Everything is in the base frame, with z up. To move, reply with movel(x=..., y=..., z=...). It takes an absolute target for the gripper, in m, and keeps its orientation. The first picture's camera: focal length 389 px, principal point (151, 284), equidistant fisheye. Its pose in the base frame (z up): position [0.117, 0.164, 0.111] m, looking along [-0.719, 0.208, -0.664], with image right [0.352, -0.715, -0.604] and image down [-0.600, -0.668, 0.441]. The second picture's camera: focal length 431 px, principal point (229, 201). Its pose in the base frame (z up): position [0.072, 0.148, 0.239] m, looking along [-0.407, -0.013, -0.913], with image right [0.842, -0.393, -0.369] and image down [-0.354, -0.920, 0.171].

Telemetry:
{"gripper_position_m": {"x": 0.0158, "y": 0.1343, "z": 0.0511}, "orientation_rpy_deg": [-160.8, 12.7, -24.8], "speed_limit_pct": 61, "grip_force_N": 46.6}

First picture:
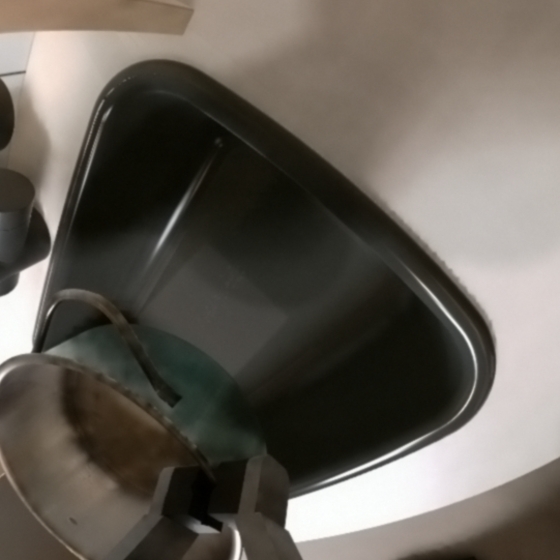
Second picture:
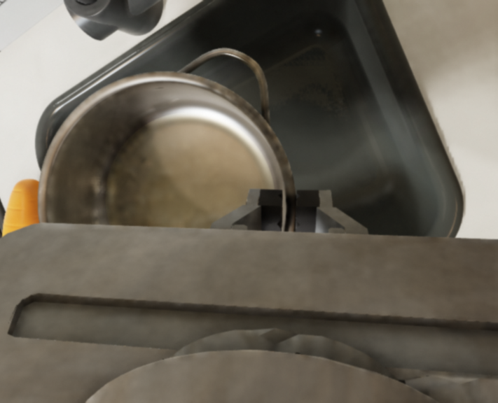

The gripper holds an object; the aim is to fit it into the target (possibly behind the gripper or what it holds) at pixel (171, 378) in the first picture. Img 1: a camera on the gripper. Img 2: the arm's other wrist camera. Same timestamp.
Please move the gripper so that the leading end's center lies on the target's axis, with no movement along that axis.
movel(x=0.0253, y=0.1455, z=0.0511)
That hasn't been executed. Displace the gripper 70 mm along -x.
movel(x=-0.0542, y=0.1343, z=0.0511)
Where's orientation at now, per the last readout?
[-160.8, 12.7, -24.8]
